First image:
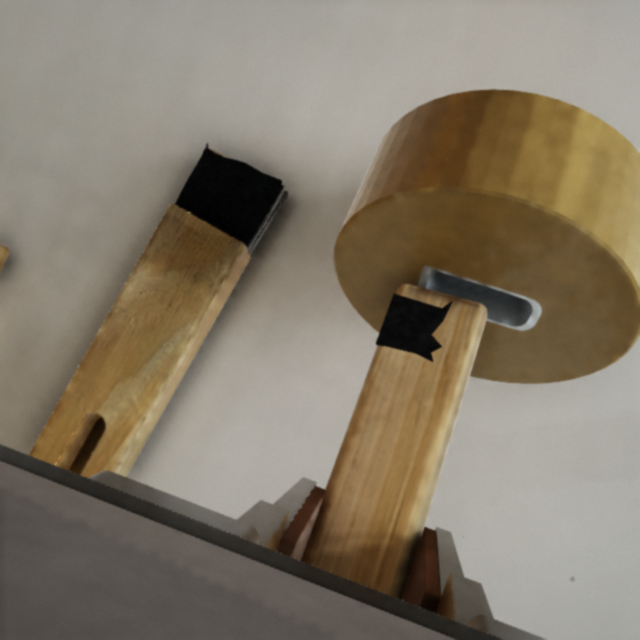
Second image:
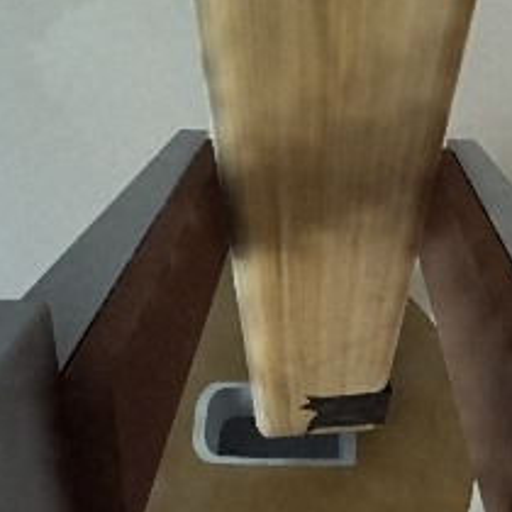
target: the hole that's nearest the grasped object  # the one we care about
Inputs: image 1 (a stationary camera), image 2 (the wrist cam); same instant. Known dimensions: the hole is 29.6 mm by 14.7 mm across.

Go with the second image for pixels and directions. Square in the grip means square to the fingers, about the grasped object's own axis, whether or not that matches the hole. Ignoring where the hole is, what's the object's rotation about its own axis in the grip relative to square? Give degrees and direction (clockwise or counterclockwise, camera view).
6° counterclockwise
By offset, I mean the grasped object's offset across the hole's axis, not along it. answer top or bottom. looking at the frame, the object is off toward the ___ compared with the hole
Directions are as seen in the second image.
top
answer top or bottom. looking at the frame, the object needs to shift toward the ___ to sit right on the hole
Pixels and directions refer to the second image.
bottom
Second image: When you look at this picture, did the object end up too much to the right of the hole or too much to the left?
right
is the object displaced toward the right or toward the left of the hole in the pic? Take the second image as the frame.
toward the right
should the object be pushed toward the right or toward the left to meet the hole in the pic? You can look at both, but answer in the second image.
toward the left
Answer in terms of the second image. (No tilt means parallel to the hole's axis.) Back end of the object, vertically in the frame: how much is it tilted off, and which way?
6°, up
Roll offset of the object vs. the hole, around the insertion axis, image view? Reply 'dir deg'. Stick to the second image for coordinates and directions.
ccw 5
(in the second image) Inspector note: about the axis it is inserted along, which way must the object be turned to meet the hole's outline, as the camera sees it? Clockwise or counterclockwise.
clockwise
